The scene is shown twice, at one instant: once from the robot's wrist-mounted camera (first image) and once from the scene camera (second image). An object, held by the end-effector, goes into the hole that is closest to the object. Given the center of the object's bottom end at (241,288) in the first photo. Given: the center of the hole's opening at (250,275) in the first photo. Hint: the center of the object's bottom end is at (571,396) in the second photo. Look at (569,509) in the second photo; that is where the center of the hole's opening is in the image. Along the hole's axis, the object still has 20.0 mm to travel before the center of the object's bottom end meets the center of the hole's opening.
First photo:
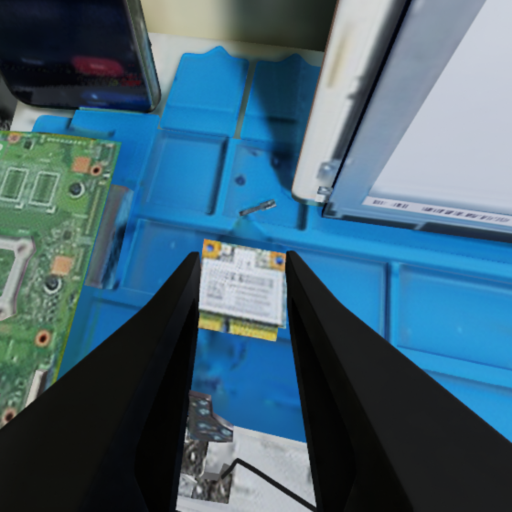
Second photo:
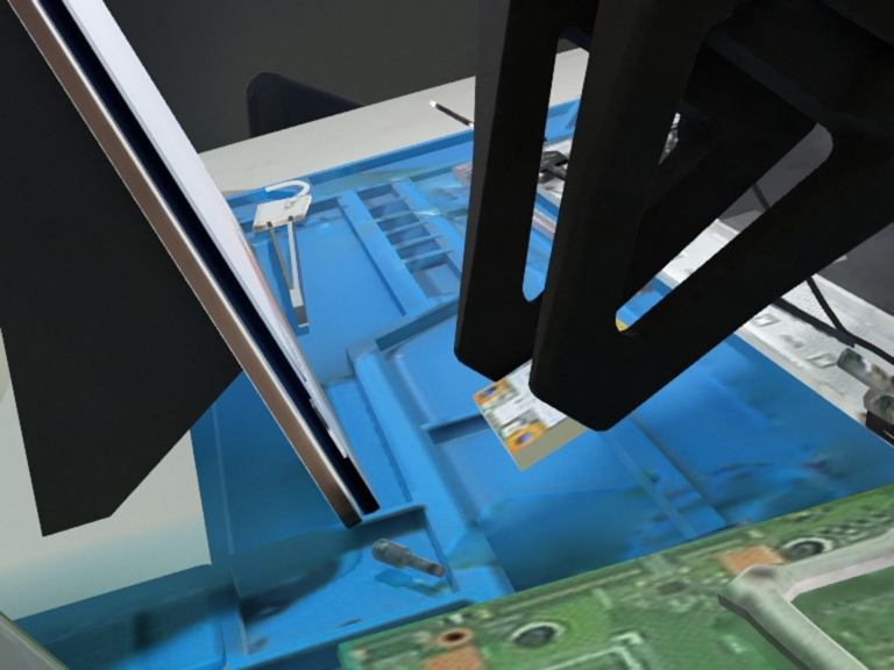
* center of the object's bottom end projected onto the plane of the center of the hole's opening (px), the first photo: (245,285)
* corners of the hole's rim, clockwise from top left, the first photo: (138,218), (388,262), (386,345), (118,288)
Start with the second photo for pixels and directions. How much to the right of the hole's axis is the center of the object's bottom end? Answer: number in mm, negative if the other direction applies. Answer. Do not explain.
5
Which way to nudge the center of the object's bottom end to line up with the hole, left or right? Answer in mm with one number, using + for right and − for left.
-5
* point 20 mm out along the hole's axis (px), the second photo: (544,400)
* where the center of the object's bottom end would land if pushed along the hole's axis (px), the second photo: (597,505)
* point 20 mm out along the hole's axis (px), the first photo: (248,275)
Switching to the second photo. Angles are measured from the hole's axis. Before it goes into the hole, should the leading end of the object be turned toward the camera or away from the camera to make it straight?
toward
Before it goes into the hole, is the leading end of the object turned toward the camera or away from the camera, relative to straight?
away
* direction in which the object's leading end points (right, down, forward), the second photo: [0.46, 0.83, 0.31]
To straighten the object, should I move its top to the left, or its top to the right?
Top to the right
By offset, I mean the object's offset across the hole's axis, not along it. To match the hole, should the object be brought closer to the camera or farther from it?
Farther
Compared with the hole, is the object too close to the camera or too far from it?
Too close
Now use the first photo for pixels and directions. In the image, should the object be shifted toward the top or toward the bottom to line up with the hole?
Toward the top
